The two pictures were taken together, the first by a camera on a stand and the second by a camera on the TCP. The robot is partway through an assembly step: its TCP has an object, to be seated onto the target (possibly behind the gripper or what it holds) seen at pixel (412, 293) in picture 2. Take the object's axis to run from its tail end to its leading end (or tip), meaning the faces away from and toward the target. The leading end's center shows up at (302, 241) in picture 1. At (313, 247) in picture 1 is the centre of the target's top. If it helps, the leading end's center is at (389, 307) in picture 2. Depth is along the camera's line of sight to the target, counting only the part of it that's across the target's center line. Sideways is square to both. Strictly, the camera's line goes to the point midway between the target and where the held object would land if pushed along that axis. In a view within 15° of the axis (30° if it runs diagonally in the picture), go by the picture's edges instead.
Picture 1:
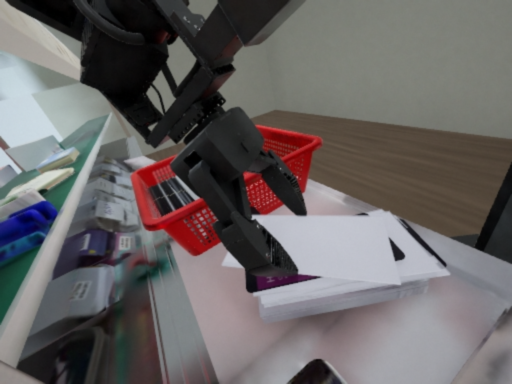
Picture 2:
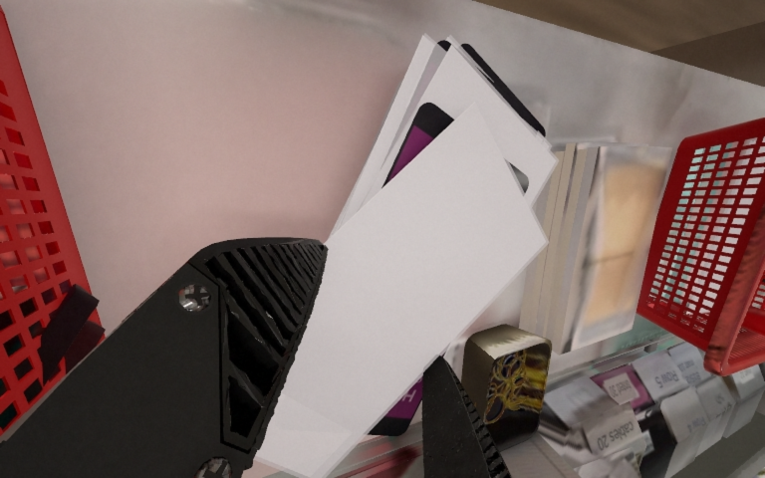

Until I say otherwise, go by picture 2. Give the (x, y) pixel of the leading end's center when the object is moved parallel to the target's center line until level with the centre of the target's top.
(386, 304)

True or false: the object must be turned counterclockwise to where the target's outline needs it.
True

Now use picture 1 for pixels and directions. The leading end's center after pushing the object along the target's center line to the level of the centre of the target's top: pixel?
(303, 243)

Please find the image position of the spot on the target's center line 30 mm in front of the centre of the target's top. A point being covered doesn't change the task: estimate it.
(311, 228)

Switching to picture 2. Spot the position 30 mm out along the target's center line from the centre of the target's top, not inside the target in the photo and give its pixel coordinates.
(448, 326)

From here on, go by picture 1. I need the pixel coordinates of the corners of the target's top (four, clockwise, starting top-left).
(243, 240), (366, 211), (408, 257), (246, 294)

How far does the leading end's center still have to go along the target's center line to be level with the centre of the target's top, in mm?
3 mm

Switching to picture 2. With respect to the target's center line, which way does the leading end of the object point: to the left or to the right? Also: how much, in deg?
1° right

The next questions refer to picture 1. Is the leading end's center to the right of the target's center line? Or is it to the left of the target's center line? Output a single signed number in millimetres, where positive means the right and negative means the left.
-11
